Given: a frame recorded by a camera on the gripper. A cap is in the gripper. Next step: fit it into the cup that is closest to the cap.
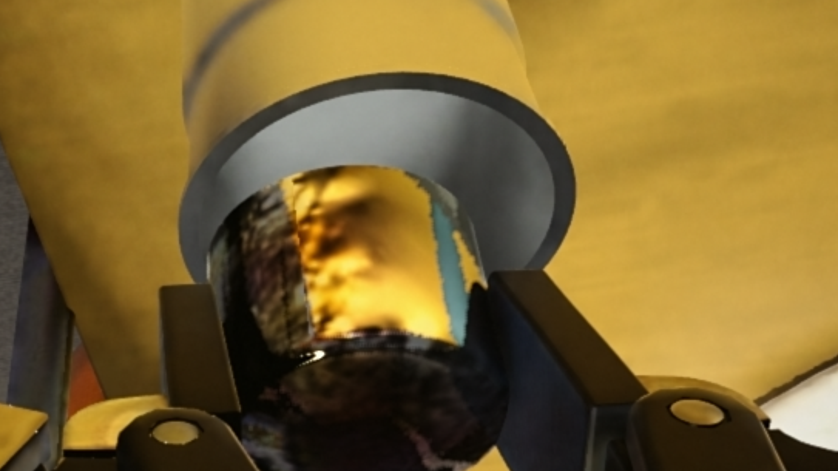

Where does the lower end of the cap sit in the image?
(338, 254)
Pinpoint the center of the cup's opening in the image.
(371, 221)
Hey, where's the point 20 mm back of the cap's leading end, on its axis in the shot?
(353, 367)
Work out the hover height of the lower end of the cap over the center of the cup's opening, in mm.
9
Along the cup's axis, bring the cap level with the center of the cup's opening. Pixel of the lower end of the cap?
(331, 208)
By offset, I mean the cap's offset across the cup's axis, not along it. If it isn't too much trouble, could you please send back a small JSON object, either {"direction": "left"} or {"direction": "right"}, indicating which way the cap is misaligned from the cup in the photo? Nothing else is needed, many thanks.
{"direction": "left"}
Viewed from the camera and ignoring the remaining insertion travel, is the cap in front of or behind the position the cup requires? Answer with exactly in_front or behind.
in_front
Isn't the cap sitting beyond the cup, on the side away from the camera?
No
